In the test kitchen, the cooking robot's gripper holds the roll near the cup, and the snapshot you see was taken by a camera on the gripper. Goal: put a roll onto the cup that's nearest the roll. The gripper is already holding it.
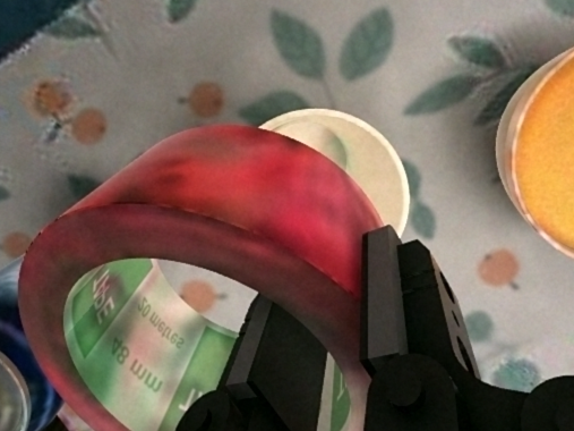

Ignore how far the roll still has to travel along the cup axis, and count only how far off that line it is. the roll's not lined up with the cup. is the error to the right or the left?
to the left
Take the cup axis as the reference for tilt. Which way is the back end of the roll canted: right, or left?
It's canted left.
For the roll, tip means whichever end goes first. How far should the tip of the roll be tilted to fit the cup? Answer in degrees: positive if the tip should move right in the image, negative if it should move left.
-11°
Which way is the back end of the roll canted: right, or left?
It's canted left.
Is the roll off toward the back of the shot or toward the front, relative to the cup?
Toward the back
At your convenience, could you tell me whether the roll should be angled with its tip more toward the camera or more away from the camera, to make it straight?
Away
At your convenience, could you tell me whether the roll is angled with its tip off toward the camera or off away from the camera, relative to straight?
Toward
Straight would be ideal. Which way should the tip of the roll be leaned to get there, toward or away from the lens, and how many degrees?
Away from the lens, 14°
